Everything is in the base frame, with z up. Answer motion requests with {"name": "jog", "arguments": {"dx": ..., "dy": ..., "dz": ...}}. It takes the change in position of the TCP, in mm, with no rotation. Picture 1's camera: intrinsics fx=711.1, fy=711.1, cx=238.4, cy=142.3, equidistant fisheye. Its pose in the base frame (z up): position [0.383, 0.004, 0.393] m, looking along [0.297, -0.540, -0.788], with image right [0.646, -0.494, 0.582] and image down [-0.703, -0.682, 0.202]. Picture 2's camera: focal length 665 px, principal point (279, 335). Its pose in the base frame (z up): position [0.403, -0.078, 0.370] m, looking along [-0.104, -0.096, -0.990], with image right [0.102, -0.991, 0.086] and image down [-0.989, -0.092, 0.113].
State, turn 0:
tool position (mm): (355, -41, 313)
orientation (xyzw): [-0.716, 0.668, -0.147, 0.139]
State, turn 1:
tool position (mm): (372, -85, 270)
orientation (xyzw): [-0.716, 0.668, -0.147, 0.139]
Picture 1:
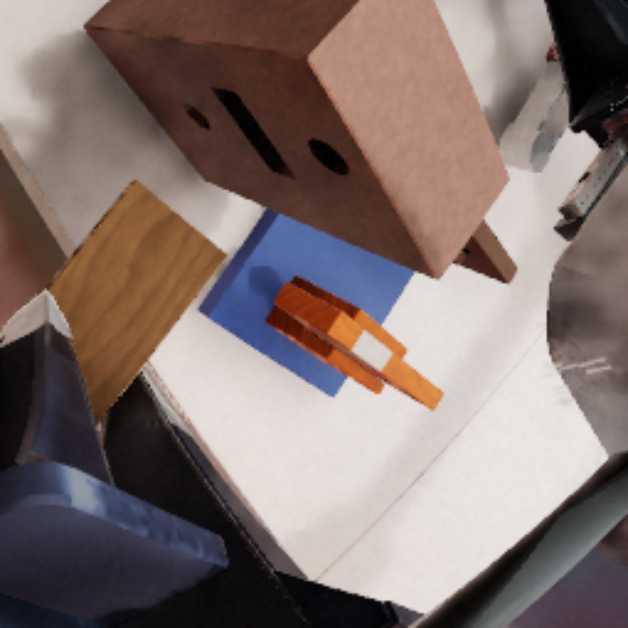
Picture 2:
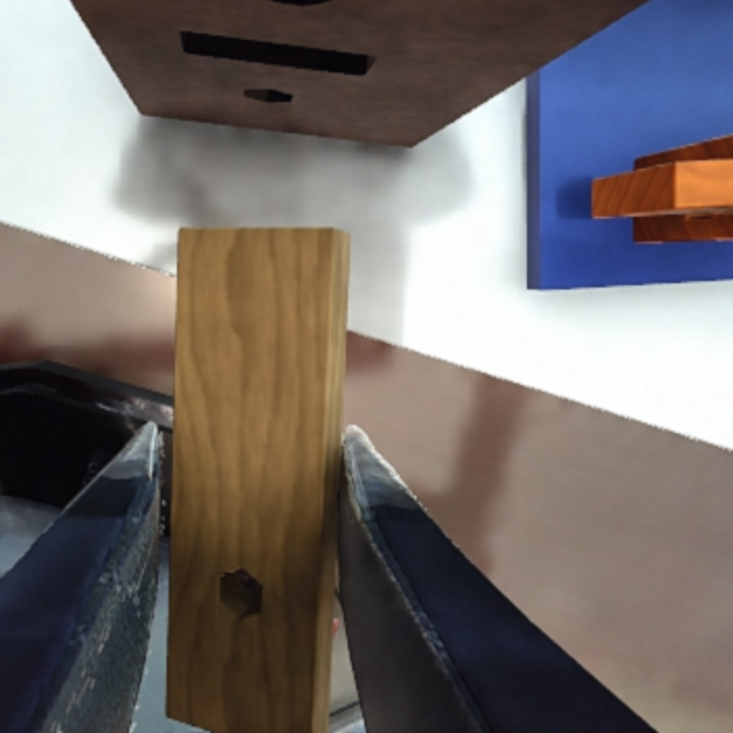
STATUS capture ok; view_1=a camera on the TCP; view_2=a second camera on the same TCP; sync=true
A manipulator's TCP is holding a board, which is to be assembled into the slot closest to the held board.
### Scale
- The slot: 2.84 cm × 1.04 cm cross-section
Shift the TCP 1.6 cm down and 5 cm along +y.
{"name": "jog", "arguments": {"dx": 0, "dy": 50, "dz": -16}}

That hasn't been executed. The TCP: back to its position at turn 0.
{"name": "jog", "arguments": {"dx": -17, "dy": 44, "dz": 43}}
